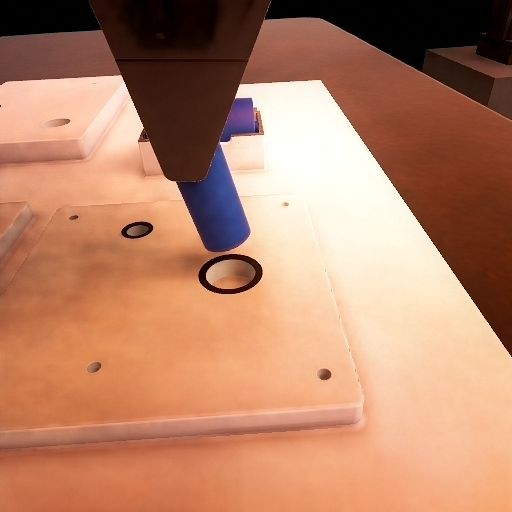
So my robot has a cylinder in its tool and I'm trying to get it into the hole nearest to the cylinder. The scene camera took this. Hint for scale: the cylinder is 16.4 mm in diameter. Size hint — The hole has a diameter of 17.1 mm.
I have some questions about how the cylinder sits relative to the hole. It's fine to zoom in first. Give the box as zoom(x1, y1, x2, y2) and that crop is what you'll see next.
zoom(130, 170, 290, 330)
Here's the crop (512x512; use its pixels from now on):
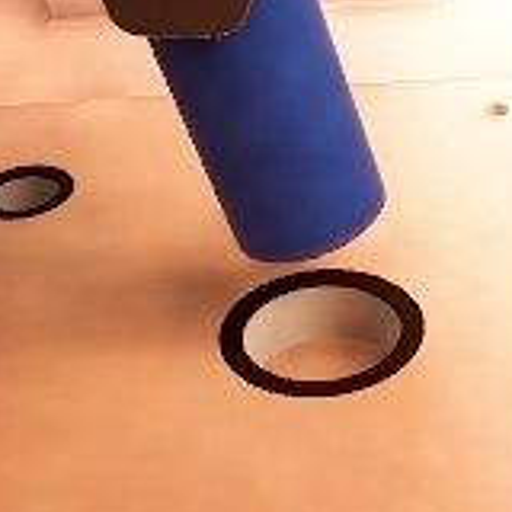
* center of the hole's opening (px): (321, 329)
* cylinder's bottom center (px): (312, 217)
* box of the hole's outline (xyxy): [242, 281, 400, 381]
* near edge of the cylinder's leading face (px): (315, 261)
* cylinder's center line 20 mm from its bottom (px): (245, 50)
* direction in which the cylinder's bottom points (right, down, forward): [0.28, 0.78, 0.57]
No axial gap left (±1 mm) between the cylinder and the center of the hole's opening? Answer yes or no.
no
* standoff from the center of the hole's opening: 12.6 mm
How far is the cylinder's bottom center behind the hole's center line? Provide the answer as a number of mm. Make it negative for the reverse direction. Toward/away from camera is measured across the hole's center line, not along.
+2.8
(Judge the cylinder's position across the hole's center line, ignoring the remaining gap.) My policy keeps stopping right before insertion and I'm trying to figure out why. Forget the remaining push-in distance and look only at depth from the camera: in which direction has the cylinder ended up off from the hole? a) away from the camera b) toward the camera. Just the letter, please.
a
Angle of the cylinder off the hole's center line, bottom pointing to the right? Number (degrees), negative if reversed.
+14
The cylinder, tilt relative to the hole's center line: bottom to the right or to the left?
right
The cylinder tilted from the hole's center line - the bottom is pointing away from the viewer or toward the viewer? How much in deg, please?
toward, 2°
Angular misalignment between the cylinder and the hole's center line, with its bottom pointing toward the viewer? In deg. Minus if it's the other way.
+2
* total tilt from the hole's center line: 14°
